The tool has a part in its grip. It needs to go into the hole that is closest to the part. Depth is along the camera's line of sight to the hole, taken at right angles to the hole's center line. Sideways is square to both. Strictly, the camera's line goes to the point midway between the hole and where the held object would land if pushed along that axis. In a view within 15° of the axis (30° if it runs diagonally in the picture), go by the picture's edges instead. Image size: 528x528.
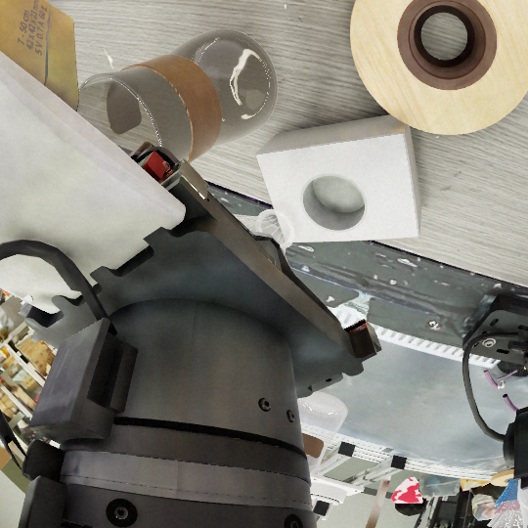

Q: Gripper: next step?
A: Swing the part's tail end 10° right and 5° farther from the camera, pivoting on its leading end. Shift the part 27.3 mm right and 41.0 mm closer to the camera. Then slide it straight in.
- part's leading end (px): (275, 229)
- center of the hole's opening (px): (333, 204)
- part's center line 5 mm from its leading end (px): (272, 231)
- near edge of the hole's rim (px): (347, 180)
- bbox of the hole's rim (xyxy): [303, 175, 364, 230]
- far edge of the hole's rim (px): (319, 225)
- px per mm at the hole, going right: 1.4
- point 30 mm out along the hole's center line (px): (321, 228)
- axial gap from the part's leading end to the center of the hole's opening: 8.1 mm
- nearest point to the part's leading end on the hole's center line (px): (330, 210)
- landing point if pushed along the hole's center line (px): (279, 223)
